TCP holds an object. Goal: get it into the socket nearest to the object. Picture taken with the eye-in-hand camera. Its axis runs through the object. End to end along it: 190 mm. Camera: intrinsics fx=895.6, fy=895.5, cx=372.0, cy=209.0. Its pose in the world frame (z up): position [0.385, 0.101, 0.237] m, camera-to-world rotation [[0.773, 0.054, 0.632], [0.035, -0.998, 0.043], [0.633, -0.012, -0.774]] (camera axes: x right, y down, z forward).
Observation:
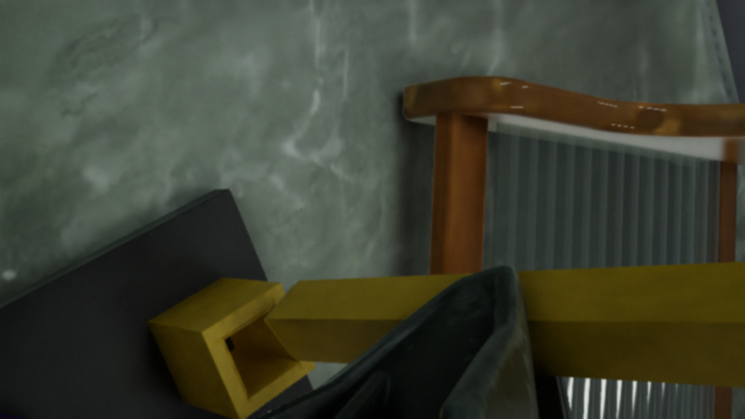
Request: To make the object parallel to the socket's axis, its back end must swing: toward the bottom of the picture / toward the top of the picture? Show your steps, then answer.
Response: Leading end at (290, 320)
50 mm back along its center line: (441, 321)
If it were straight, that would be at (429, 341)
The difference has a component of 21.6 px toward the top of the picture
At about 4.92 px/mm, that's 21.6 / 4.92 = 4.4 mm
Its back end leans asin(4.4 / 50) = 5° that way, so its leading end points toward the bottom of the picture
Final answer: Down

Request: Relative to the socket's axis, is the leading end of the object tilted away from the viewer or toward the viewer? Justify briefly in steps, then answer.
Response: Leading end at (290, 320)
50 mm back along its center line: (441, 321)
If it were straight, that would be at (429, 341)
The difference has a component of 9.7 px away from the viewer
At about 3.55 px/mm, that's 9.7 / 3.55 = 2.7 mm
Its back end leans asin(2.7 / 50) = 3° that way, so its leading end points toward the viewer
Final answer: Toward

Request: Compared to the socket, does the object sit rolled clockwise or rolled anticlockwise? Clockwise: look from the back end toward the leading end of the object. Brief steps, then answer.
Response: Across its leading end, its midline runs from (276, 301) to (304, 339)
Matched to the socket, that would run from (280, 297) to (300, 343)
So it's rolled about 14° anticlockwise
Final answer: Anticlockwise

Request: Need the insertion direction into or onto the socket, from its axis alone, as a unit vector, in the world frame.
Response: [0.00, 0.00, -1.00]

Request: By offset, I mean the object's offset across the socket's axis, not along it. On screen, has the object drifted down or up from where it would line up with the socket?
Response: Up

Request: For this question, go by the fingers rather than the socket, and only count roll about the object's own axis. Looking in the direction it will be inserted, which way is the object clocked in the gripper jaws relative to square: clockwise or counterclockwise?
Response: Counterclockwise

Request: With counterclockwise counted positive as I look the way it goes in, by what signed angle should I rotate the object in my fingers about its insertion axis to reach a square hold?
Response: -5°

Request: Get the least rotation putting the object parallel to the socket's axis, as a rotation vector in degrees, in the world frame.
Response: [4, -4, 0]

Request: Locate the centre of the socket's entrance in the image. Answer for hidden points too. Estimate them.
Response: (261, 350)

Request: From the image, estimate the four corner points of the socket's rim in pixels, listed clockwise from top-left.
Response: (222, 339), (274, 305), (297, 362), (248, 397)

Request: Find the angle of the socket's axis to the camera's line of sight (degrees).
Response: 33

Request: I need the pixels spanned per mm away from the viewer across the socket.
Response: 3.3

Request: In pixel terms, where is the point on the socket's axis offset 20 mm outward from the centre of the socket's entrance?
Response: (306, 360)

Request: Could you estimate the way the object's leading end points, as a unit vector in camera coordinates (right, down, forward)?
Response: [-0.69, 0.08, 0.72]

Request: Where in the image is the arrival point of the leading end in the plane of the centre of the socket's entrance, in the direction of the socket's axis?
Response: (264, 316)

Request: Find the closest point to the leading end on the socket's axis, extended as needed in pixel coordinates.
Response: (288, 356)
